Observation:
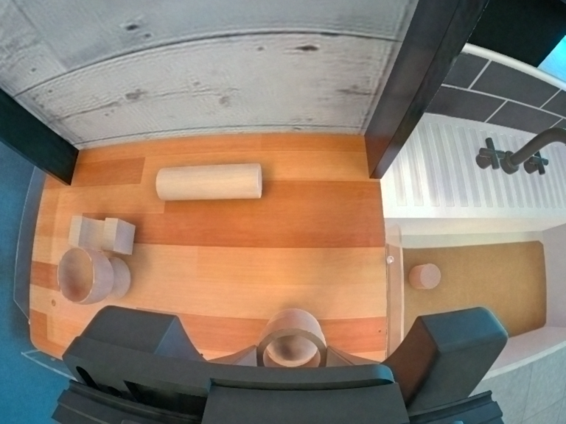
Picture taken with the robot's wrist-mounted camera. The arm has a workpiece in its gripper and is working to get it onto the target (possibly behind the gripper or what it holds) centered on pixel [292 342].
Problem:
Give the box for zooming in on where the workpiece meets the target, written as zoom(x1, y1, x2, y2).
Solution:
zoom(250, 310, 360, 420)
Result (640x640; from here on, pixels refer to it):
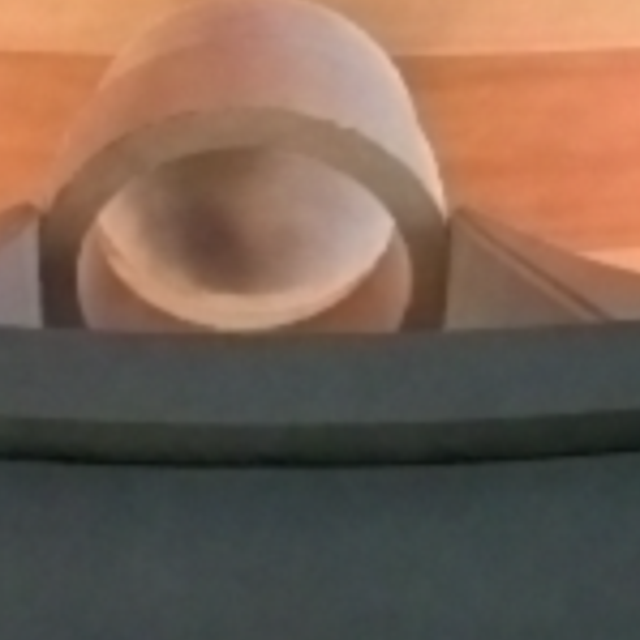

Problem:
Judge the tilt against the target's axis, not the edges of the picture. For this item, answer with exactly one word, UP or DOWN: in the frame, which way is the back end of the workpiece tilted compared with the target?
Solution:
DOWN

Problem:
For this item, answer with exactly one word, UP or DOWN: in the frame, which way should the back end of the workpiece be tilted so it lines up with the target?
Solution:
UP

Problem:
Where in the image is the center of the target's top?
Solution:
(251, 186)

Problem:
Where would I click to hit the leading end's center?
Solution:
(243, 208)

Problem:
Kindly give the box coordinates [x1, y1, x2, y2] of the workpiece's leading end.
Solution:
[48, 38, 437, 359]

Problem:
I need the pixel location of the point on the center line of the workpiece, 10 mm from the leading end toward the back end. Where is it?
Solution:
(243, 257)

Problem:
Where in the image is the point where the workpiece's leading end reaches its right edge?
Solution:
(439, 204)

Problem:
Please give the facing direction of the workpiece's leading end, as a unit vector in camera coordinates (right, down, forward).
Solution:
[0.03, -0.05, 1.00]

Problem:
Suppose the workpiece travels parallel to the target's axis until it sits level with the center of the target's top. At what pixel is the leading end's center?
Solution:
(244, 192)
